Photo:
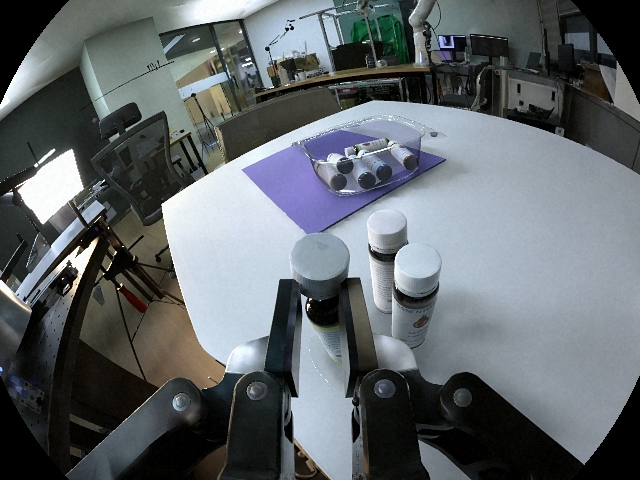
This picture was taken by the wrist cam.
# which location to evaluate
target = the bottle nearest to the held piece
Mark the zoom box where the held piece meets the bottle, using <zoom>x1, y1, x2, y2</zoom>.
<zoom>280, 220, 390, 330</zoom>
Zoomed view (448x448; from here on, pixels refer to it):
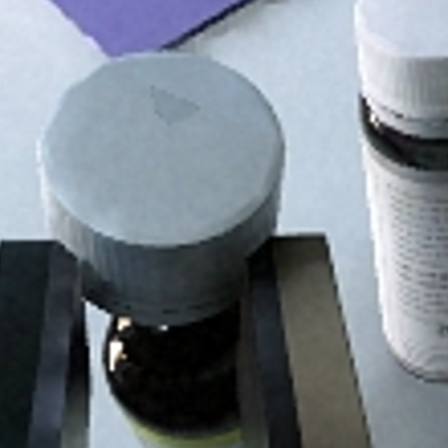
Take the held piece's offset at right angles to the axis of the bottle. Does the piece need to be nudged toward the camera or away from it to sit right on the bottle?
Away from it
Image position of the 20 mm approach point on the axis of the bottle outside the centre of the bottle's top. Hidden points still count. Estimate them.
(134, 180)
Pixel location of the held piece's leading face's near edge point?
(194, 322)
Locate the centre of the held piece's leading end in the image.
(162, 225)
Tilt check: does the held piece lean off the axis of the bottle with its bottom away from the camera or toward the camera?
away
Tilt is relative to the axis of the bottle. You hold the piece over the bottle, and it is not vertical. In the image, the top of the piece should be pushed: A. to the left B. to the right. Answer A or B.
A
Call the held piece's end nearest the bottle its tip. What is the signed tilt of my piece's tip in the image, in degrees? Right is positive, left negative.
-10°
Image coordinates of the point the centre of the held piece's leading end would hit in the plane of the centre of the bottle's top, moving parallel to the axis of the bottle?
(197, 320)
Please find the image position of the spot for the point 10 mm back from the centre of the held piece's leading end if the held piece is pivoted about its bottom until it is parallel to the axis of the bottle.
(136, 155)
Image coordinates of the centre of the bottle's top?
(180, 299)
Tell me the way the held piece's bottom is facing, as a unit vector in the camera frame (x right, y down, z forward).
[0.00, 0.65, 0.76]
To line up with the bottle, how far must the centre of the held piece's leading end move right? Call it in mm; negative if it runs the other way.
-1
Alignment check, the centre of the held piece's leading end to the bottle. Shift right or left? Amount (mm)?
1 mm left
